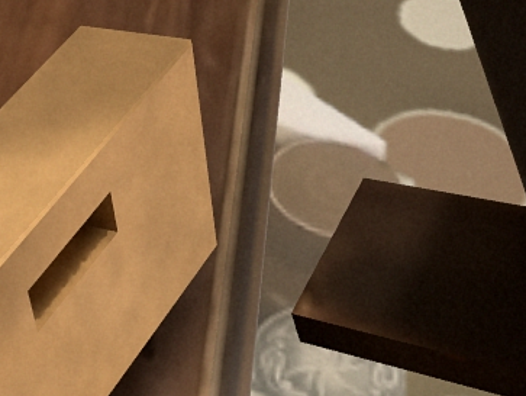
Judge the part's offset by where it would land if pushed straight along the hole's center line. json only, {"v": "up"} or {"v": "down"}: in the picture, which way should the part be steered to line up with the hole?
{"v": "down"}
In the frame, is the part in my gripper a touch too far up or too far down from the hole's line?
up
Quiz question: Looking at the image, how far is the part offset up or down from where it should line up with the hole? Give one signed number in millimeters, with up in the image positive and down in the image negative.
+7.2 mm
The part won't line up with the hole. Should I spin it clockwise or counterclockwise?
Spin it 15° clockwise.
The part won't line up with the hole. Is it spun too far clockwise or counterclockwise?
It's spun 15° too far counterclockwise.
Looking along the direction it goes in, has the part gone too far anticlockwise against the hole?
Yes
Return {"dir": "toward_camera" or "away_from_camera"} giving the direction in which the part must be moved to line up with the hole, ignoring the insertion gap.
{"dir": "away_from_camera"}
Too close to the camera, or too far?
Too close.
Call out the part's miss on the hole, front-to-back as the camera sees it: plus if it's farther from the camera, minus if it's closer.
-1.0 mm
